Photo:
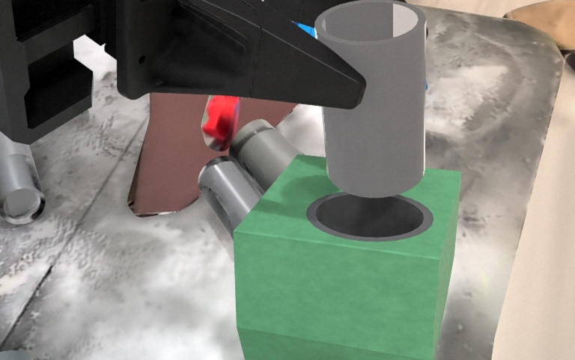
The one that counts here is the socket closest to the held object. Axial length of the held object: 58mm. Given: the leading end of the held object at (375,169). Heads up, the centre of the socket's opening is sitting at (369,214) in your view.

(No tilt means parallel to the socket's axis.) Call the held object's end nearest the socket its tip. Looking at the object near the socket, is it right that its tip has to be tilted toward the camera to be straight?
Yes
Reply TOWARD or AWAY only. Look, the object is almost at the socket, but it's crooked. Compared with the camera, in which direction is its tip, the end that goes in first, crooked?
AWAY
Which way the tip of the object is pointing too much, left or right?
It points too much to the right.
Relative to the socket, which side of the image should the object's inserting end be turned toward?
Left
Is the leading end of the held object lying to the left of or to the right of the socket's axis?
Right
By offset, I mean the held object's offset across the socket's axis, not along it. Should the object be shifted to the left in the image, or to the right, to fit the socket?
It should be shifted to the left.
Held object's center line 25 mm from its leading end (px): (373,110)
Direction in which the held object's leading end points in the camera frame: [0.10, 0.79, 0.60]
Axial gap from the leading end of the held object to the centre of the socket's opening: 17.2 mm
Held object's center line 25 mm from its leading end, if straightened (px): (378,102)
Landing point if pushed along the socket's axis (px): (373,212)
